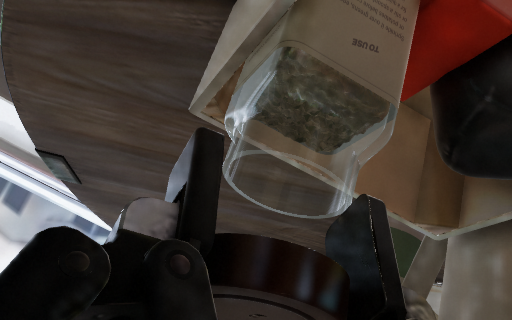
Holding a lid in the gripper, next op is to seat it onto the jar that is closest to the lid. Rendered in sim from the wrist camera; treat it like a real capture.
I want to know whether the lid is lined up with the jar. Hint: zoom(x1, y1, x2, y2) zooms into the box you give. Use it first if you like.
zoom(140, 40, 420, 320)
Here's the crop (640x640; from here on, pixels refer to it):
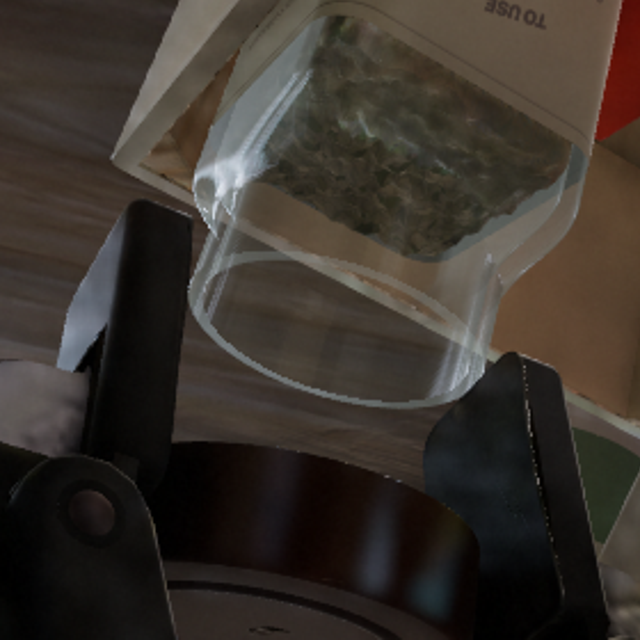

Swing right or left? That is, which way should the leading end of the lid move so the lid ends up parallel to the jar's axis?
Right

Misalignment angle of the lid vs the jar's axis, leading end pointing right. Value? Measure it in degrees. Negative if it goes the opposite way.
-6

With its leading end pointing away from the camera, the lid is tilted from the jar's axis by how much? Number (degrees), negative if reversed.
2

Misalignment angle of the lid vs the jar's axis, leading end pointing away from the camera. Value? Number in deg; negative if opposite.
2

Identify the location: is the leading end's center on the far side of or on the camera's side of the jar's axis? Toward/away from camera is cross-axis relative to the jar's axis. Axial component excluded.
Camera's side
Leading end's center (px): [281, 523]
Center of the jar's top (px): [333, 336]
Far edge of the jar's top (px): [316, 395]
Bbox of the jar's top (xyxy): [189, 250, 484, 408]
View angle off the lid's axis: 71°
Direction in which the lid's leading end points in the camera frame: [0.17, -0.85, 0.50]
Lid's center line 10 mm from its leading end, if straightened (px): [256, 609]
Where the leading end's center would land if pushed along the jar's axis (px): [342, 316]
